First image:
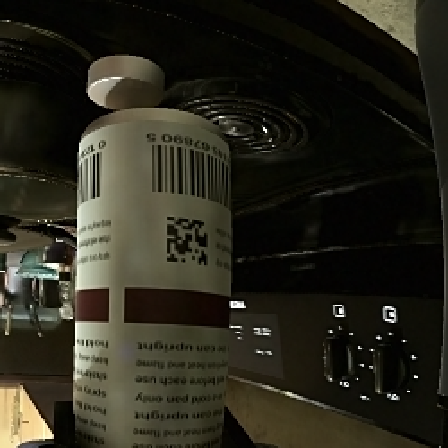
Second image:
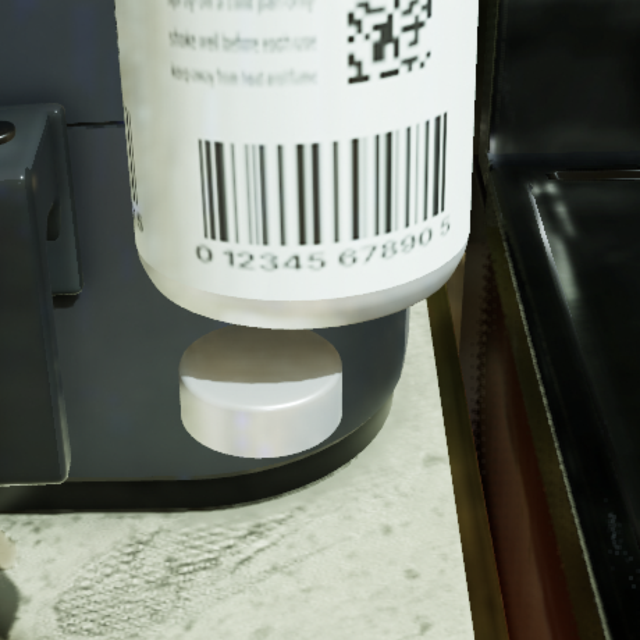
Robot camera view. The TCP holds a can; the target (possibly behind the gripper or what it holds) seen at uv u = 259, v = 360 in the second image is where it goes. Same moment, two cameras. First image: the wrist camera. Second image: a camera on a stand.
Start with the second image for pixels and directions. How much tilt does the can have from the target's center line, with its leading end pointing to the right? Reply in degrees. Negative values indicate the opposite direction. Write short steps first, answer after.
Leading end at (300, 259)
30 mm back along its center line: (295, 81)
If it were straight, that would be at (298, 84)
The difference has a component of 3.3 px to the left
At about 6.65 px/mm, that's 3.3 / 6.65 = 0.5 mm
Its back end leans asin(0.5 / 30) = 1° that way, so its leading end points to the right
Answer: 1

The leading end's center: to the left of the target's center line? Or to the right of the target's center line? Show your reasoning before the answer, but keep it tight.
Leading end at (300, 259), target at (259, 360)
Gap along the axis ≈ 11.2 mm
Pushed straight on, it lands at (300, 318)
Its miss has a component of 41.6 px to the right
Scale that way ≈ 6.18 px/mm
Offset = 41.6 / 6.18 = 6.7 mm
Answer: Right

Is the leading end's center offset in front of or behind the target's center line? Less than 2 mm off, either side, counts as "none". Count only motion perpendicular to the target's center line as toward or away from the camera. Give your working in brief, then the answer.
The second image: leading end at (300, 259), target at (259, 360)
The first image: leading end at (154, 137), target at (125, 96)
Let g be the gap along the axis, d the offset away from the second image's camera, and s the offset to the right in the second image
s ≈ 6.7 mm
In the second image it looks 16.4 mm out along the axis: 0.85 g + 0.53 d - 0.01 s = 16.4
In the first image it looks 10.9 mm across the axis (right is positive): 0.96 d - 0.26 s = 10.9
Solving: g = 11.2 mm, d = 13.2 mm
Answer: Behind

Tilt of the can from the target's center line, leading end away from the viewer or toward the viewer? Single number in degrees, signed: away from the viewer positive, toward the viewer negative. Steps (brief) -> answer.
If it were straight, the can would be seen about 62° from end-on
It's seen about 65° from end-on
Its back end leans 65 - 62 = 3° away from the viewer, so its leading end points toward the viewer
Answer: -3
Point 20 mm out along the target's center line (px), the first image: (122, 145)
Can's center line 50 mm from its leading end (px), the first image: (154, 269)
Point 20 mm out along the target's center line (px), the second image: (256, 249)
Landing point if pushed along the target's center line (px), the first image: (154, 111)

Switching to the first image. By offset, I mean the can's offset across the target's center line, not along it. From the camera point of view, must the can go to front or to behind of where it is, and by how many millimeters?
To front, 10.4 mm

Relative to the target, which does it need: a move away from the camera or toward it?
toward
